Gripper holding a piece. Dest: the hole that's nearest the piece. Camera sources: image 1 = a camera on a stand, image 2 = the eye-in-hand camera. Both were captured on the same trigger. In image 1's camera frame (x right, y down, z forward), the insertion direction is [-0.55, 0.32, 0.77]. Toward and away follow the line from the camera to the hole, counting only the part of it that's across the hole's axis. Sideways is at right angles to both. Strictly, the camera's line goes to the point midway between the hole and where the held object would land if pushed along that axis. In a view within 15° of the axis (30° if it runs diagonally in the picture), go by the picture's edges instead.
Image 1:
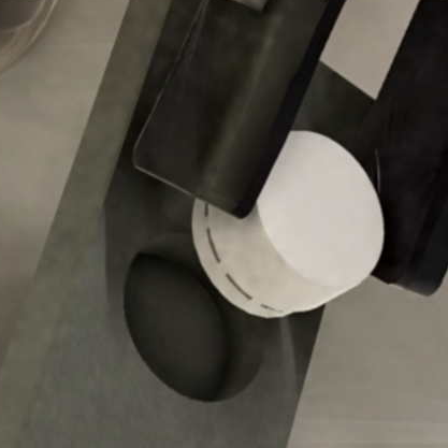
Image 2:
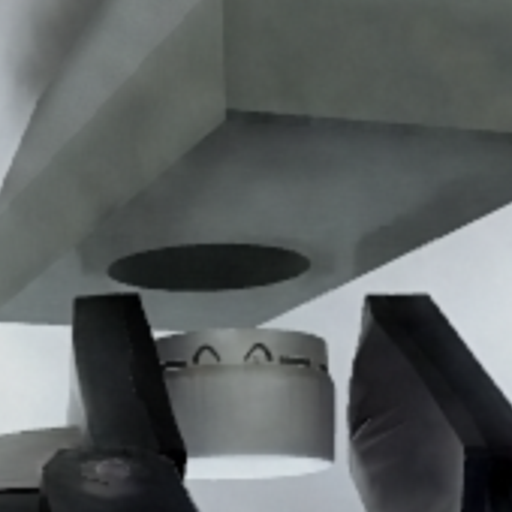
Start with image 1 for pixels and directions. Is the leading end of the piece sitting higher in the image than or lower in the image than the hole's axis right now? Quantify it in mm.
higher, 5.2 mm
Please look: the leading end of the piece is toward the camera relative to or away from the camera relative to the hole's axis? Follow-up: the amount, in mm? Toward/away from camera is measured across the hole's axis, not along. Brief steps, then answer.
Image 1: leading end at (254, 242), hole at (195, 316)
Image 2: leading end at (229, 346), hole at (207, 269)
Let g be the gap along the axis, d the offset away from image 1's camera, and s the offset downward in image 1
s ≈ -5.2 mm
In image 1 it looks 11.2 mm out along the axis: 0.67 g + 0.74 d + 0.01 s = 11.2
In image 2 it looks 8.5 mm out along the axis: 0.97 g - 0.12 d + 0.2 s = 8.5
Solving: g = 10.5 mm, d = 5.7 mm
Answer: away, 5.7 mm
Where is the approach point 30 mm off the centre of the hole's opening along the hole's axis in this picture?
(342, 243)
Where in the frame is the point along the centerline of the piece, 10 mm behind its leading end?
(303, 217)
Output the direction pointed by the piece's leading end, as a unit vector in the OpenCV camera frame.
[-0.55, 0.31, 0.77]
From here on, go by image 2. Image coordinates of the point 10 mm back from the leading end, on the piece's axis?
(233, 436)
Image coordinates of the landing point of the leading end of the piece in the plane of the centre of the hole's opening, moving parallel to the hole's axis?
(227, 252)
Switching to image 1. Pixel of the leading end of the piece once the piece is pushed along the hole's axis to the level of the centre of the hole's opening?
(205, 267)
